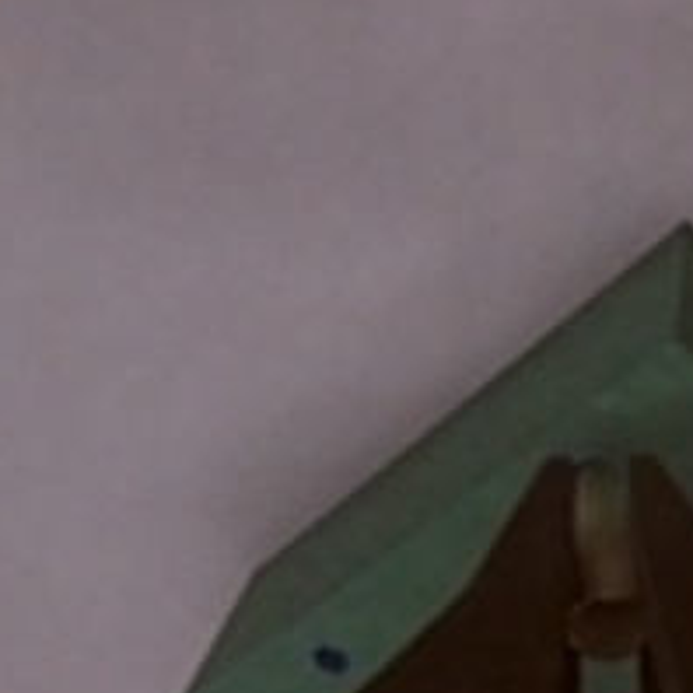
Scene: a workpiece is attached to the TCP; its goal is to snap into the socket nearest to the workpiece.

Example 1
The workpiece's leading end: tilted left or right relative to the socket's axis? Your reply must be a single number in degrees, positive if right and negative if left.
-5

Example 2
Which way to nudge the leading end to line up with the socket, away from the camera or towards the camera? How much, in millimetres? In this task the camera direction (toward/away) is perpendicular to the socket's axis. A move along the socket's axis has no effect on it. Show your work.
Leading end at (598, 478), socket at (594, 481)
Gap along the axis ≈ 1.7 mm
Pushed straight in, it lands at (599, 471)
Its miss has a component of 11.0 px towards the camera
Scale that way ≈ 6.01 px/mm
Offset = 11.0 / 6.01 = 1.8 mm
So: away, 1.8 mm

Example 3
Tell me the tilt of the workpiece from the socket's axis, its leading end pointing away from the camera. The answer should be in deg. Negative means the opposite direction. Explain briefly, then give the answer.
If it were straight, the workpiece would be seen about 36° from end-on
It's seen about 21° from end-on
Its tail end leans 36 - 21 = 15° towards the camera, so its leading end points away from the camera
So: +15
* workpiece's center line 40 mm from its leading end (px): (608, 625)
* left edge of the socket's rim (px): (567, 476)
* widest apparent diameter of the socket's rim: 56 px
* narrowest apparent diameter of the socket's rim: 44 px
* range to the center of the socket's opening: 13.9 cm
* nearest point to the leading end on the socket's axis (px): (593, 488)
